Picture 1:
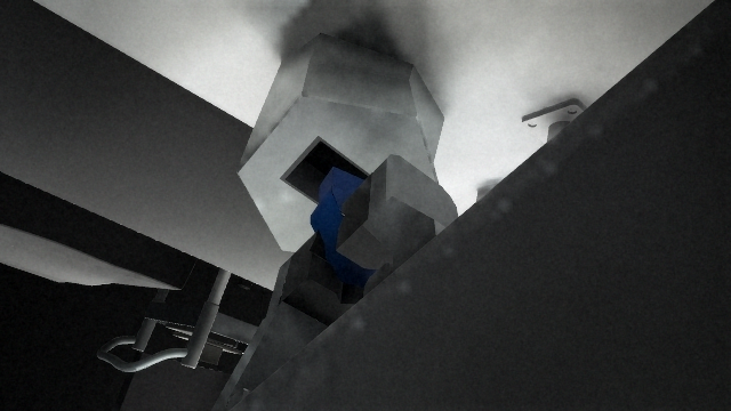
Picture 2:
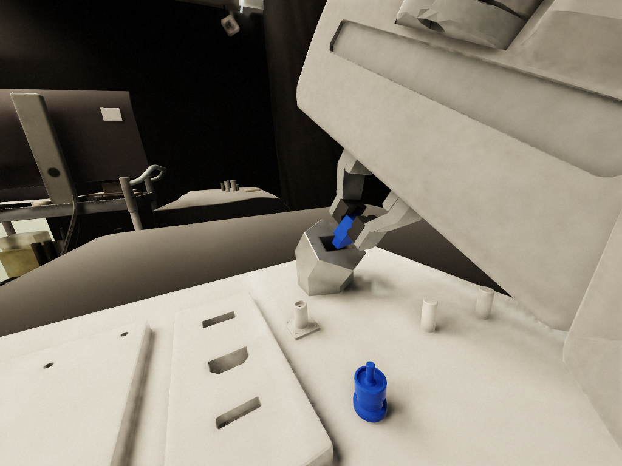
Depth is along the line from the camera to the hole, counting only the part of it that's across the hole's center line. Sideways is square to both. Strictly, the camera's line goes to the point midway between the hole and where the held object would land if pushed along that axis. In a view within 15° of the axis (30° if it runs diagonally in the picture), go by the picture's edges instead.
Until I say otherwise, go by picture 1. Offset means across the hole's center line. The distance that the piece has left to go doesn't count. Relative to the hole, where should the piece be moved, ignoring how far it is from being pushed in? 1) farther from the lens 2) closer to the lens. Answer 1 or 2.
1
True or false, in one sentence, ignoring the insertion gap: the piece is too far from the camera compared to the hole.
False, it is not too far from the camera.
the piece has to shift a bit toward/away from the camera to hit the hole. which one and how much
away, 4.5 mm
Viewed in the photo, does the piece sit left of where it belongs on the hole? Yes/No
No
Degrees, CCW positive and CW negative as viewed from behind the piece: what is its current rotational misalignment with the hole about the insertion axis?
10°
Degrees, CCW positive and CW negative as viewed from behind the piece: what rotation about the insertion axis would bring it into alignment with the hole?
-10°
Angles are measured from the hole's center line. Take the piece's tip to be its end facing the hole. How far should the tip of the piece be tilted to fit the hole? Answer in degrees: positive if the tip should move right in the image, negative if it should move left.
+3°
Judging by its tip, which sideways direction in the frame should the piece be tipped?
Right
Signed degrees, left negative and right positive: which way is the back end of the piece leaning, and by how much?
+3°
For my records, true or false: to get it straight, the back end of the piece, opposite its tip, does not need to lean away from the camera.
True
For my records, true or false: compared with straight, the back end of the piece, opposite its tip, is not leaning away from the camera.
False
